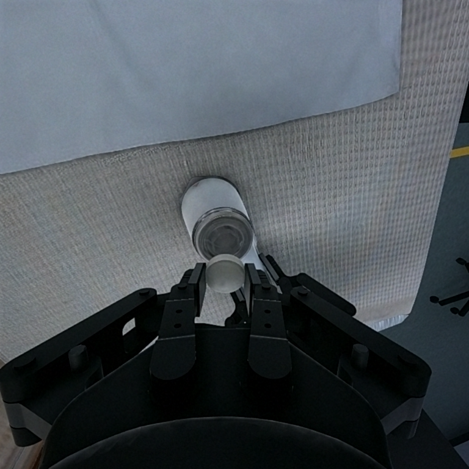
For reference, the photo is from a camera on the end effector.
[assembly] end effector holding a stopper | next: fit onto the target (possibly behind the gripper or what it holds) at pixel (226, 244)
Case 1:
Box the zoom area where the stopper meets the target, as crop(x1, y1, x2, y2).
crop(180, 220, 280, 320)
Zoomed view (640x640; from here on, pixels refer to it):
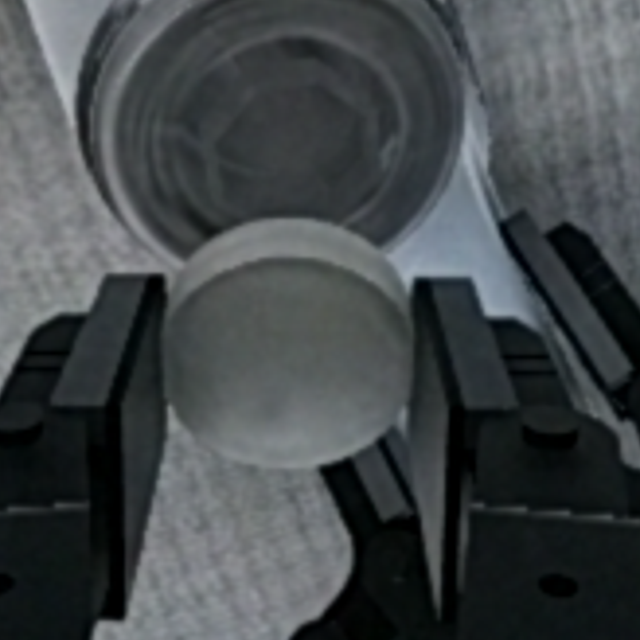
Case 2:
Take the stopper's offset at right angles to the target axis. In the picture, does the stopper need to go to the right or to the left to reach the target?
It needs to go to the right.
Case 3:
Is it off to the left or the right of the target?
left
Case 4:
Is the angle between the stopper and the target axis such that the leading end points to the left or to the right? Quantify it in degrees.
9.6 deg right
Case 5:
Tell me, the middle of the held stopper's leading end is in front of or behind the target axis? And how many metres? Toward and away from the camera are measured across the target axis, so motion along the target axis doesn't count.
0.009 m behind
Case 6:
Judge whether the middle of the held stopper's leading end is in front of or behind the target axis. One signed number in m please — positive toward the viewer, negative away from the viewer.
-0.009
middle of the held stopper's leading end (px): (288, 326)
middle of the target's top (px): (294, 158)
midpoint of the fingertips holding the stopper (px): (287, 375)
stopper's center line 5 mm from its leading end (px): (288, 351)
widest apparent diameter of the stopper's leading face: 250 px
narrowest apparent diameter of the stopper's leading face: 208 px
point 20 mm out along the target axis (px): (322, 233)
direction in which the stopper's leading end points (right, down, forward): [-0.03, -0.42, 0.91]
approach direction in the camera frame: [-0.20, -0.41, 0.89]
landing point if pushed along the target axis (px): (261, 233)
